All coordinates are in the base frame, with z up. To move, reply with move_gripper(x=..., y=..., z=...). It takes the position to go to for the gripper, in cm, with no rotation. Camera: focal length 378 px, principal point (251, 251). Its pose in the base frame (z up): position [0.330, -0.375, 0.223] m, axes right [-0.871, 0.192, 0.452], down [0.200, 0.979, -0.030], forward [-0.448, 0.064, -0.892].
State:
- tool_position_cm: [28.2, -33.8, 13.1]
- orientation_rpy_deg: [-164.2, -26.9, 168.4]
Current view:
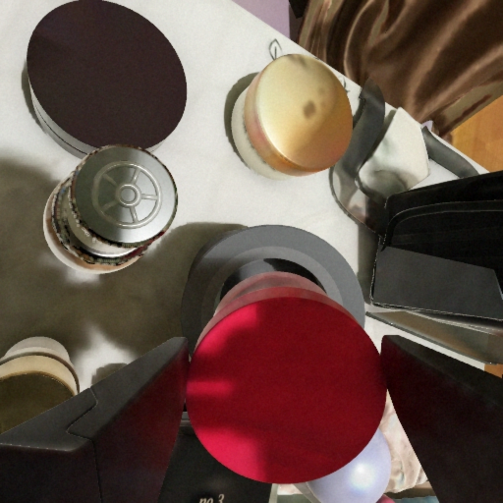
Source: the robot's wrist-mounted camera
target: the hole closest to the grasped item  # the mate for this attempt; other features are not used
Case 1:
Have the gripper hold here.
move_gripper(x=28.2, y=-33.8, z=13.1)
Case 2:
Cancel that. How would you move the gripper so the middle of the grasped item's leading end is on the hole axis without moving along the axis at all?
move_gripper(x=28.3, y=-33.8, z=13.1)
